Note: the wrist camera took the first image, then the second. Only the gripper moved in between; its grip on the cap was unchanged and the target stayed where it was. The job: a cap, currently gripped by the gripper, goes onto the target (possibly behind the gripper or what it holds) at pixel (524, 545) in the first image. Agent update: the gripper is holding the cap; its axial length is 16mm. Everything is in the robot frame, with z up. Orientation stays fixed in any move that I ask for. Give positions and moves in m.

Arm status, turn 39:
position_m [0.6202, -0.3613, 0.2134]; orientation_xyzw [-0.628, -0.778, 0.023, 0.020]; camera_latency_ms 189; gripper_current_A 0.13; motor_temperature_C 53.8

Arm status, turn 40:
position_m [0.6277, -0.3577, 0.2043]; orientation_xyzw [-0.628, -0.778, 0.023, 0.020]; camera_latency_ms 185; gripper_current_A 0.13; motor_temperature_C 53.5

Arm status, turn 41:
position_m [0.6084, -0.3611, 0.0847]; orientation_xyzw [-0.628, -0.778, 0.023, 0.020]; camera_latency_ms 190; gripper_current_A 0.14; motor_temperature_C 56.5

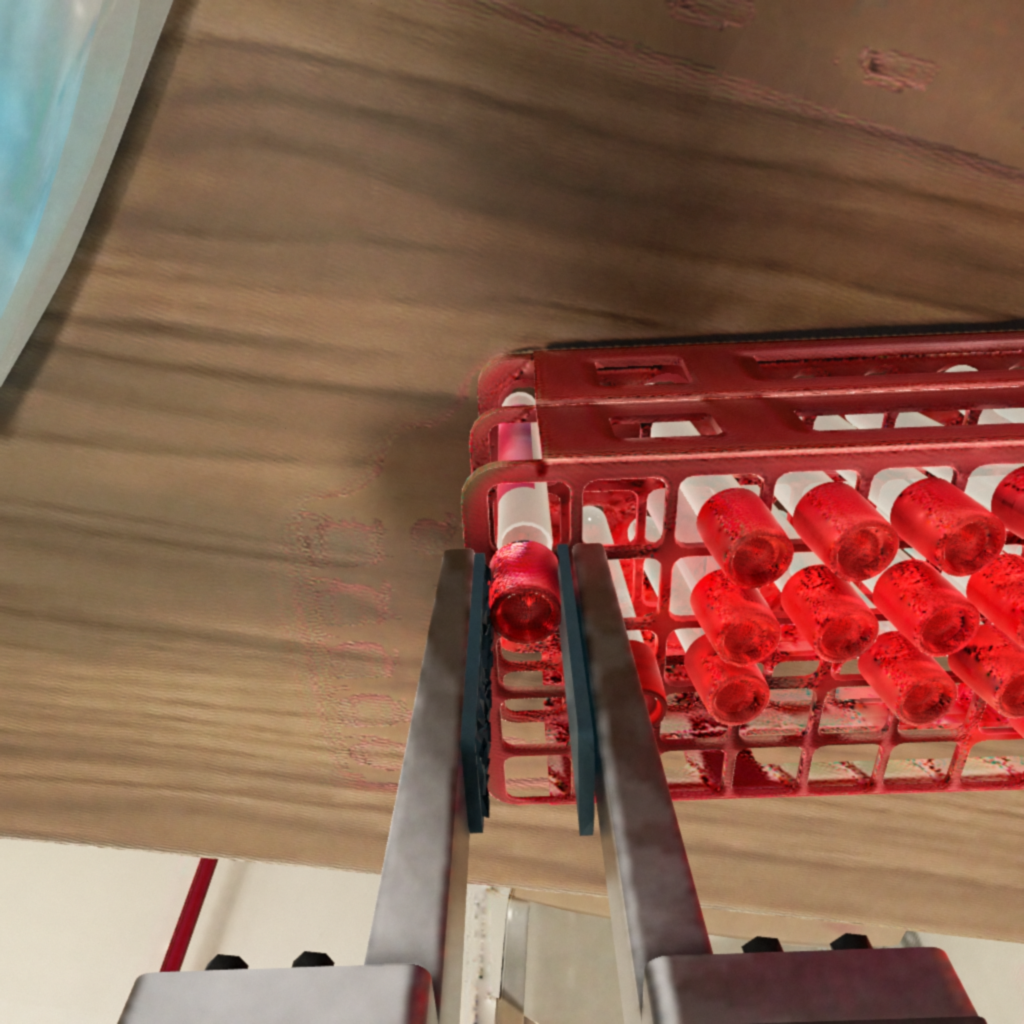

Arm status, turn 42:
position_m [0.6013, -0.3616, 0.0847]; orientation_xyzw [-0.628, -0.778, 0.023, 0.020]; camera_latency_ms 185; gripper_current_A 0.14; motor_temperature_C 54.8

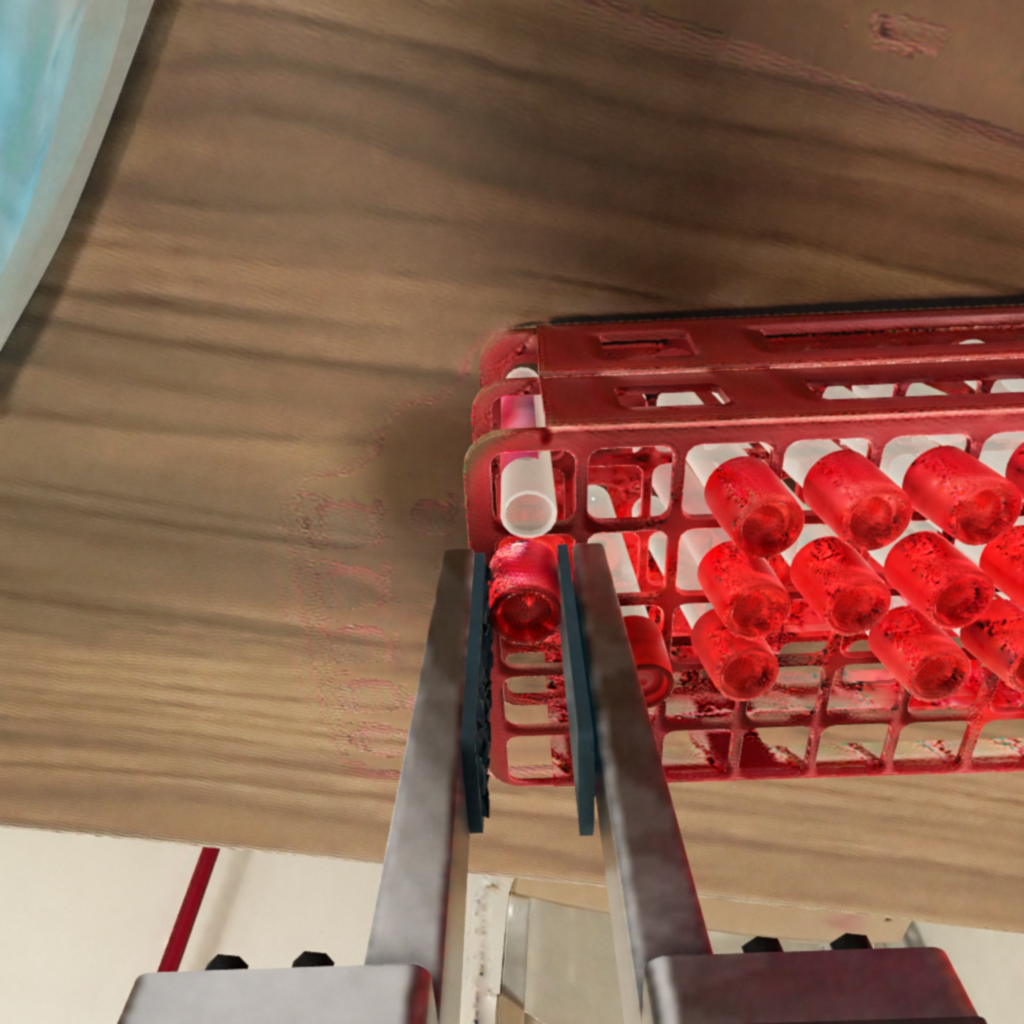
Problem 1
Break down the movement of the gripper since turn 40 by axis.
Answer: [-0.0264, -0.0039, -0.1196]
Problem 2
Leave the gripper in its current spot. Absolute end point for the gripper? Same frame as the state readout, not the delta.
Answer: [0.6013, -0.3616, 0.0847]
